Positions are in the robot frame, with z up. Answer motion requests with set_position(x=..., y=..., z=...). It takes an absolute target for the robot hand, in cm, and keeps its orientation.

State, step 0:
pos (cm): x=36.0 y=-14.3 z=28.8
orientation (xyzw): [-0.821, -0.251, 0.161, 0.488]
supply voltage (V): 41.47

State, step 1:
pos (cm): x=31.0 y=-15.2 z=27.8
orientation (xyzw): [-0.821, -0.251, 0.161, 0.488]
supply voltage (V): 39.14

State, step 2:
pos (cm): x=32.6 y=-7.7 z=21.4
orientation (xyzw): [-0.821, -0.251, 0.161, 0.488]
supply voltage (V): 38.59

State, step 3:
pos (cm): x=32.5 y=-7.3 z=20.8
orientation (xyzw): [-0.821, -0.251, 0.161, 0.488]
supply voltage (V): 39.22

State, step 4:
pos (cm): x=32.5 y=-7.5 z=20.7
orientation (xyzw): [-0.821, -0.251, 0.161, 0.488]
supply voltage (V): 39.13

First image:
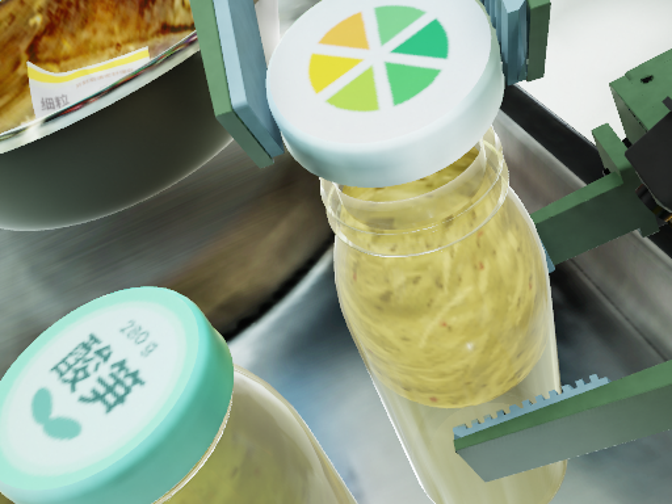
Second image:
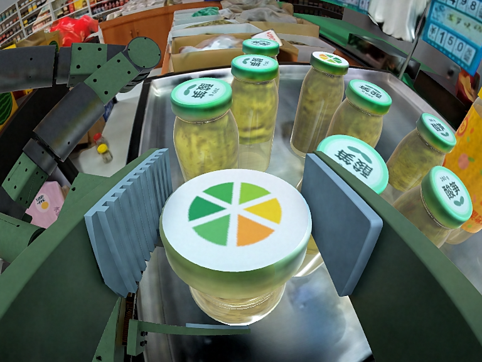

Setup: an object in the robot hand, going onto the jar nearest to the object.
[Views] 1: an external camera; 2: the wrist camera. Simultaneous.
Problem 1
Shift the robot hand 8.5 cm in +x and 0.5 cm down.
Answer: set_position(x=41.0, y=-7.5, z=20.2)
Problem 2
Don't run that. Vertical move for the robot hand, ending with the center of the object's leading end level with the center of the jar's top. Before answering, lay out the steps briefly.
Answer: Now at x=32.5 y=-7.5 z=20.7
Move by x=0.0 y=0.0 z=-1.6
x: 32.5 + 0.0 = 32.5
y: -7.5 + 0.0 = -7.5
z: 20.7 - 1.6 = 19.1
Answer: set_position(x=32.5, y=-7.5, z=19.1)
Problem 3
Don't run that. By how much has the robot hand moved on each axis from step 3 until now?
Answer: x=0.0 y=-0.2 z=-0.1
